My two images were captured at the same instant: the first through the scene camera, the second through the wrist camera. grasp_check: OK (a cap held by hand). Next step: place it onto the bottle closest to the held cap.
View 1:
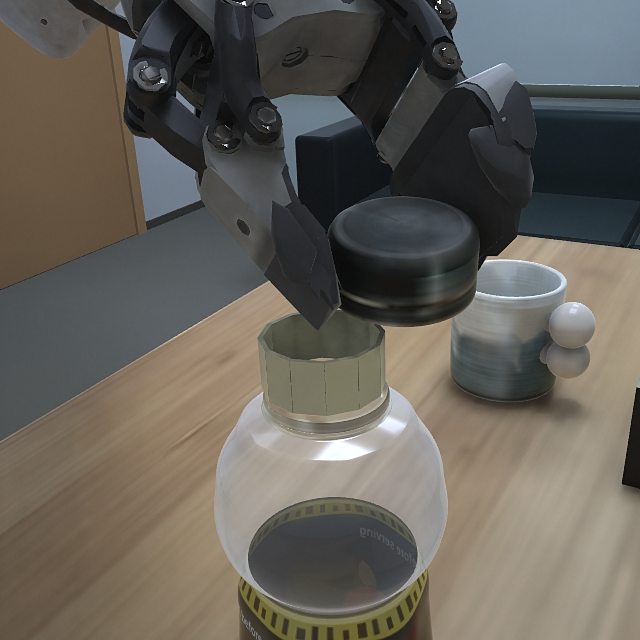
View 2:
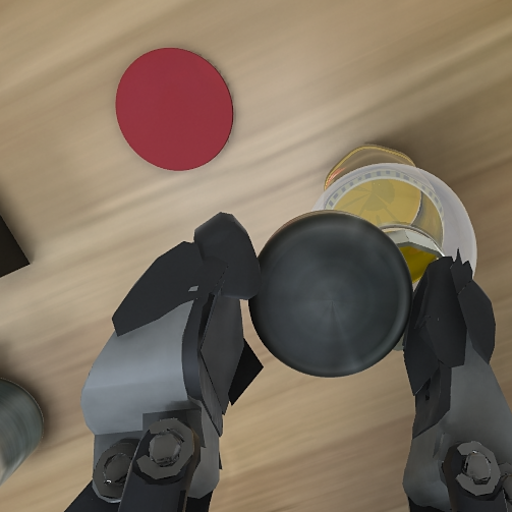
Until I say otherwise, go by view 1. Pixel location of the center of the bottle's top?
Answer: (321, 334)
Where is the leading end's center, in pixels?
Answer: (400, 286)
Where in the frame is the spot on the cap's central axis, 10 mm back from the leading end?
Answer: (401, 255)
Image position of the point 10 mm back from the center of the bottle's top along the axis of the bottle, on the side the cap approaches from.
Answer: (320, 301)
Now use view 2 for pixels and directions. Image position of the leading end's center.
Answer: (328, 283)
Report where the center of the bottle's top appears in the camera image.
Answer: (402, 297)
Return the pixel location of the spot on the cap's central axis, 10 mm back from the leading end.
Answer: (330, 291)
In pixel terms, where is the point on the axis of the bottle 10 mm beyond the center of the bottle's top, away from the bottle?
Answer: (406, 310)
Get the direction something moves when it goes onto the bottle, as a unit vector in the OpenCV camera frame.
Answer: [0.05, -0.23, 0.97]
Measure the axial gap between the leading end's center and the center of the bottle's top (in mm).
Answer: 10.7
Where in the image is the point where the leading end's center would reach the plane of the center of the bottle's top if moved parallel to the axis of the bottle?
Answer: (330, 271)
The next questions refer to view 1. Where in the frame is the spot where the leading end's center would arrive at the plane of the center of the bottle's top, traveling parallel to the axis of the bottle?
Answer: (400, 321)
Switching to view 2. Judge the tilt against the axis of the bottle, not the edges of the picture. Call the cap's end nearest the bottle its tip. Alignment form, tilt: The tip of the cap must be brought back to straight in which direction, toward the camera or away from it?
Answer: The tip must be brought back 8° toward the camera.
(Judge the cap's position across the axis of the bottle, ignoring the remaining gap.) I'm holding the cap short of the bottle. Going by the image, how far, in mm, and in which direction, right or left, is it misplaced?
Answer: 21.4 mm, left
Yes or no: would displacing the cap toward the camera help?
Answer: No
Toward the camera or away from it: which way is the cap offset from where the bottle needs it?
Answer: Toward
